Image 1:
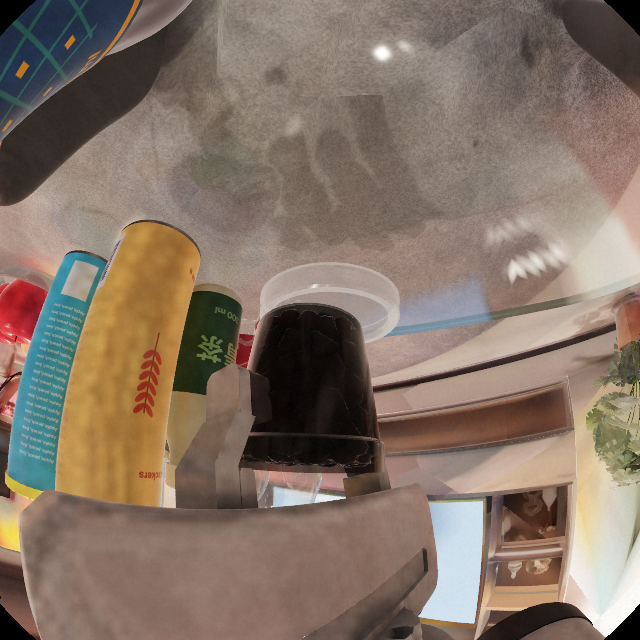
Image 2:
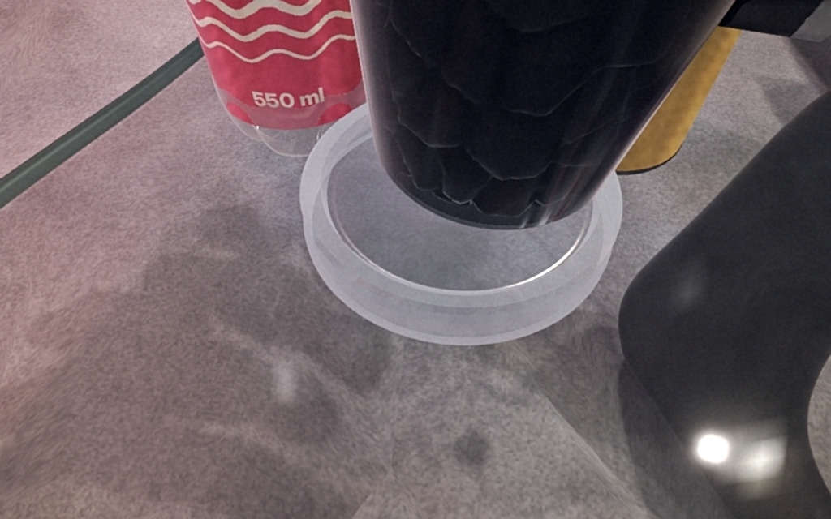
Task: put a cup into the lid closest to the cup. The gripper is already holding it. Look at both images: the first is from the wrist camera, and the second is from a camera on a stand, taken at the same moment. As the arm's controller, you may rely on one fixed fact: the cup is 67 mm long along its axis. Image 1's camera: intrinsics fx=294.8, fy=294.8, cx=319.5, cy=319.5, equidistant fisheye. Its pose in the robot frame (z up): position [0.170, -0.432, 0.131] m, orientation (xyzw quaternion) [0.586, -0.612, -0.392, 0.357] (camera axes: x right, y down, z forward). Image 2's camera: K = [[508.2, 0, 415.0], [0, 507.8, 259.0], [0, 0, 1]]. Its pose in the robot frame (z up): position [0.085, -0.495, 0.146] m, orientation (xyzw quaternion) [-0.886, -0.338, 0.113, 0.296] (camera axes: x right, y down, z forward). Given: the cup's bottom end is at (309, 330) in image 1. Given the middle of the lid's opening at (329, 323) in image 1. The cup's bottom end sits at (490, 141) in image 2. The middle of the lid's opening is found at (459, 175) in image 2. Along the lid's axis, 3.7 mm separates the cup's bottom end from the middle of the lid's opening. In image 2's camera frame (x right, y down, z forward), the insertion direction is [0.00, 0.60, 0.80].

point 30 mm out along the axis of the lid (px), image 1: (329, 383)
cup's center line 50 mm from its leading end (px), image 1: (306, 434)
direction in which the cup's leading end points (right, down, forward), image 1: [0.02, -0.87, 0.50]
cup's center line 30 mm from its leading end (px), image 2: (520, 8)
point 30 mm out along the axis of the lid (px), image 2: (472, 45)
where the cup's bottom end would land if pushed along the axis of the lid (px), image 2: (488, 154)
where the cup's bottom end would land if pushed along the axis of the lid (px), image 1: (310, 323)
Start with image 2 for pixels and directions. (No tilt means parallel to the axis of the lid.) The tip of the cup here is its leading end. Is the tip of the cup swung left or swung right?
It's swung left.
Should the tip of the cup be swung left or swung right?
It should be swung right.
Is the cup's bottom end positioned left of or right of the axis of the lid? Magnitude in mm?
right, 5.7 mm
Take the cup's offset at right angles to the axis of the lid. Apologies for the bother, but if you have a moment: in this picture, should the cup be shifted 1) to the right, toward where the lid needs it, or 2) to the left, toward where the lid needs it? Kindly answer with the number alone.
2
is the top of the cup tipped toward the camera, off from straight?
yes
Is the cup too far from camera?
Yes
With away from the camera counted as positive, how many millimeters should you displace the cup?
-7.8 mm
